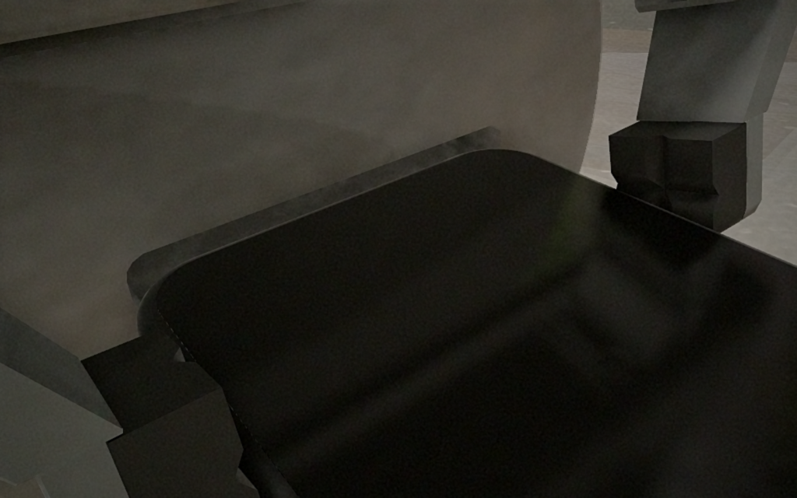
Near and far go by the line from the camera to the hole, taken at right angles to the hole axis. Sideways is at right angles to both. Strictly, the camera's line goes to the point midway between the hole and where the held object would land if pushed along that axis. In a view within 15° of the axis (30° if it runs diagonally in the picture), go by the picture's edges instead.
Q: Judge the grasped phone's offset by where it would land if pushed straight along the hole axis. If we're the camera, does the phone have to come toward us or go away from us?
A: away from us
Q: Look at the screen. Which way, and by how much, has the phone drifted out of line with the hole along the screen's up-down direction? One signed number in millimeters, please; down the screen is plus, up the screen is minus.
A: +2.6 mm
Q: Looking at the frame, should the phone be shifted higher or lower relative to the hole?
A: Higher
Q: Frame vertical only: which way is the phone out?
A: Toward the bottom
